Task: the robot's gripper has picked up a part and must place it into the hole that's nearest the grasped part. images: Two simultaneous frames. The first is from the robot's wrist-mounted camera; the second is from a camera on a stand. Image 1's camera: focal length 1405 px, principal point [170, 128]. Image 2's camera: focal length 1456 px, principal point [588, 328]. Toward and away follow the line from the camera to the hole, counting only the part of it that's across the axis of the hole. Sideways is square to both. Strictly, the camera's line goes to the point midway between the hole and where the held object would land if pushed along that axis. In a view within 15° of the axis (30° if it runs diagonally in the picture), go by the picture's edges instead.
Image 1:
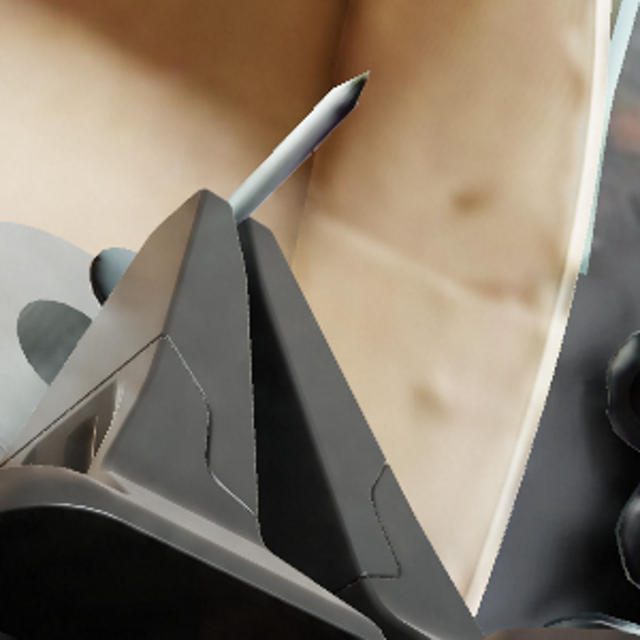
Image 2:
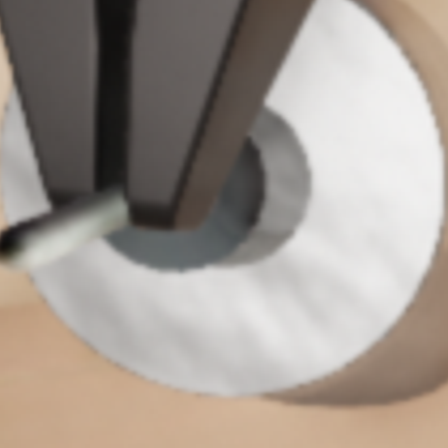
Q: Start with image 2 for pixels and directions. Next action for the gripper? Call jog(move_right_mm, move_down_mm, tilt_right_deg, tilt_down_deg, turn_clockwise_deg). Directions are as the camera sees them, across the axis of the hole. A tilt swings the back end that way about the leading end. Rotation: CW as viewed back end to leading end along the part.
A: jog(1.3, 1.2, 0, -1, 0)
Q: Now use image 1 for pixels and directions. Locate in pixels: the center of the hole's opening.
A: [75, 354]
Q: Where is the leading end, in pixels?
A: [139, 308]
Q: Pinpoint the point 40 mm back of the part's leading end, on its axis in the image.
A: [362, 72]
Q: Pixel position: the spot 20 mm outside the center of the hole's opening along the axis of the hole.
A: [175, 249]
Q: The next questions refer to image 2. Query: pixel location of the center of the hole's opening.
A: [222, 181]
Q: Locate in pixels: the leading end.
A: [177, 181]
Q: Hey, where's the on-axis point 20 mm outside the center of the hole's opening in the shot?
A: [165, 206]
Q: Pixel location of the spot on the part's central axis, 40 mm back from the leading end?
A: [7, 256]
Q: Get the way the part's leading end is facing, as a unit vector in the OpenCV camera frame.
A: [-0.01, -0.22, 0.98]
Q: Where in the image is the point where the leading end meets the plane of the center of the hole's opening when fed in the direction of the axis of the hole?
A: [208, 169]
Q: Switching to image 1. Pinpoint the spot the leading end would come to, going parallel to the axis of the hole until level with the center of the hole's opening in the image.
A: [84, 365]
